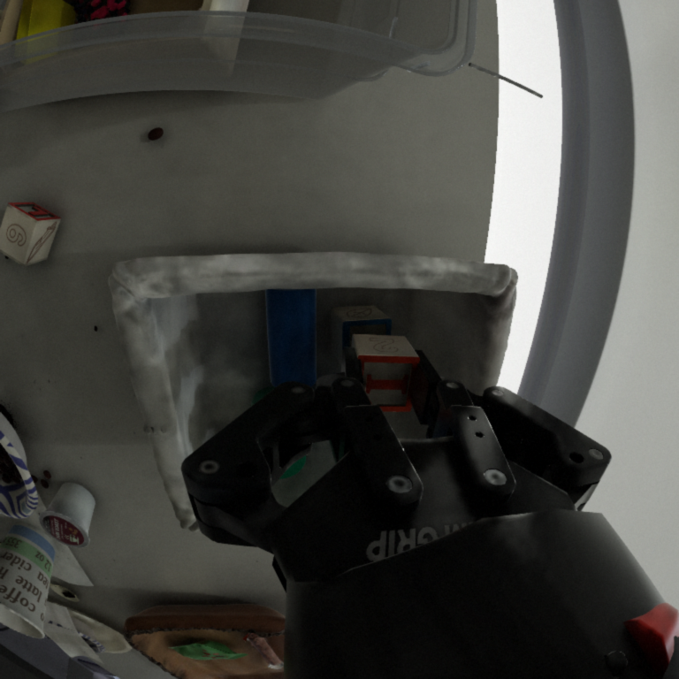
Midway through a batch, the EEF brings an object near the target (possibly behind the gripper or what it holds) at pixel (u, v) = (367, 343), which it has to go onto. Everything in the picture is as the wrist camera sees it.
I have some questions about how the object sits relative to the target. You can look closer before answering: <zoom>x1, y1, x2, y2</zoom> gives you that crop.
<zoom>300, 290, 430, 420</zoom>
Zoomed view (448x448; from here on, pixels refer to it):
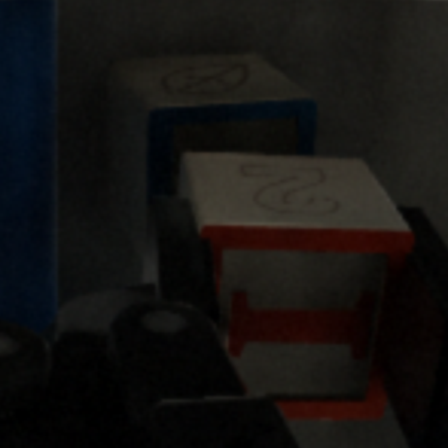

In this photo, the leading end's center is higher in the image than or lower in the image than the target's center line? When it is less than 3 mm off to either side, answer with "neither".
Lower

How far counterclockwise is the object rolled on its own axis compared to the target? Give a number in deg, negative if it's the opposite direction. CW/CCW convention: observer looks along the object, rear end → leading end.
-3

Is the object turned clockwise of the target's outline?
Yes.

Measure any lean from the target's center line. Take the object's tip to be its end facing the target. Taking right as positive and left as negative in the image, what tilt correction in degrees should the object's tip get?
-12°
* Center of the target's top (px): (232, 186)
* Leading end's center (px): (265, 242)
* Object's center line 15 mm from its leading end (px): (279, 283)
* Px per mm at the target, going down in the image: 5.5
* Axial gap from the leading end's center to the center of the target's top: 14 mm
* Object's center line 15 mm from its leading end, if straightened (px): (299, 283)
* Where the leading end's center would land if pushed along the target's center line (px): (236, 208)
